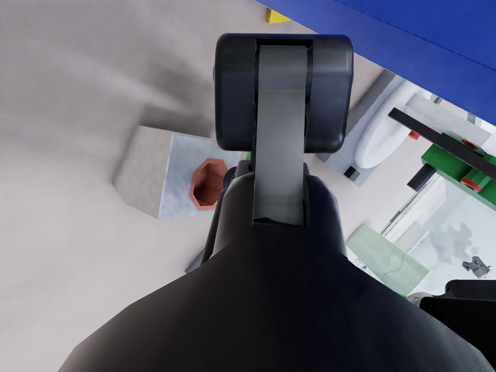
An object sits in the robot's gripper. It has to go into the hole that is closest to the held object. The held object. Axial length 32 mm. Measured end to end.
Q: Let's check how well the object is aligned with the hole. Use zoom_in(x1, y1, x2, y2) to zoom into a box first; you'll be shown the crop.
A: zoom_in(160, 110, 290, 240)
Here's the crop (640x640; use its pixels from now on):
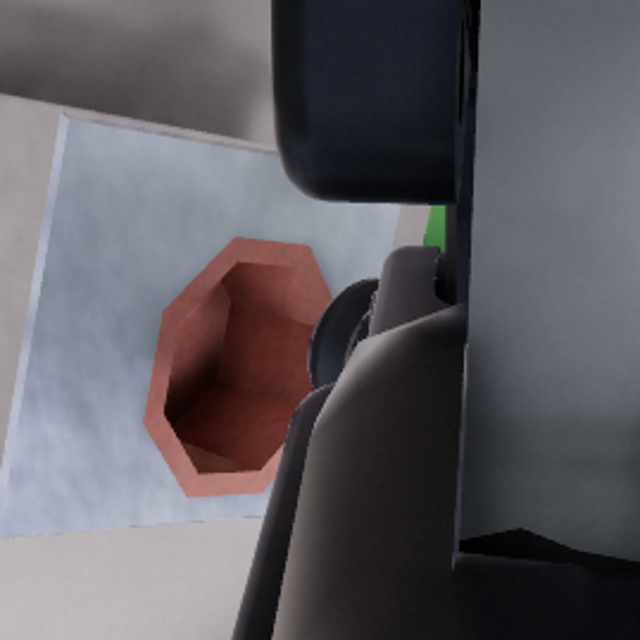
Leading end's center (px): (349, 346)
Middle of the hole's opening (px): (249, 369)
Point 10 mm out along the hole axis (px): (310, 390)
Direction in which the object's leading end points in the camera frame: [-0.73, -0.23, 0.64]
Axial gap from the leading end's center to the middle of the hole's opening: 10.8 mm
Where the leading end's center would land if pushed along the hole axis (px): (283, 325)
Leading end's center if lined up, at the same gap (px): (315, 391)

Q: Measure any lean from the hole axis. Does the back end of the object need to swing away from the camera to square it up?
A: Yes

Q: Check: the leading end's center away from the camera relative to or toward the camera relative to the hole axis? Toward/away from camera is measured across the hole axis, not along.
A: Away

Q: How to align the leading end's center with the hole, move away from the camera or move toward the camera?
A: Toward
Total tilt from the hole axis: 4°
